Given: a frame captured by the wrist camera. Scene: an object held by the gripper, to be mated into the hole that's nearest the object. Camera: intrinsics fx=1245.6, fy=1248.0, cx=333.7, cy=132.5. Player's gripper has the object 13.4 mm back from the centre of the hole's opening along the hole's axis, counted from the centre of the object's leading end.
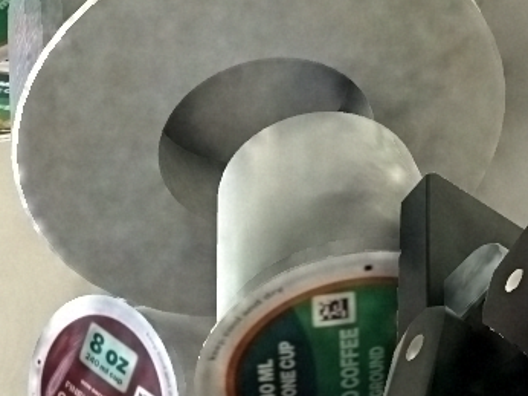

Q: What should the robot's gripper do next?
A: Swing the object's tail end 3° to the right, pivoting on its leading end. Move the object 7 mm to the left. Then guide it straight in.
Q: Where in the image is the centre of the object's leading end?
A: (316, 184)
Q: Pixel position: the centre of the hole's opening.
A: (268, 147)
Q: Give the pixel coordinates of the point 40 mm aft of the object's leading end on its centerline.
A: (353, 350)
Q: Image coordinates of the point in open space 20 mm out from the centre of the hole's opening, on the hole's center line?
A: (288, 218)
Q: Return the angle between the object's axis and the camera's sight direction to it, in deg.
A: 42°
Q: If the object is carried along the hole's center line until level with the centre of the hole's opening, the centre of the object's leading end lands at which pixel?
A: (301, 138)
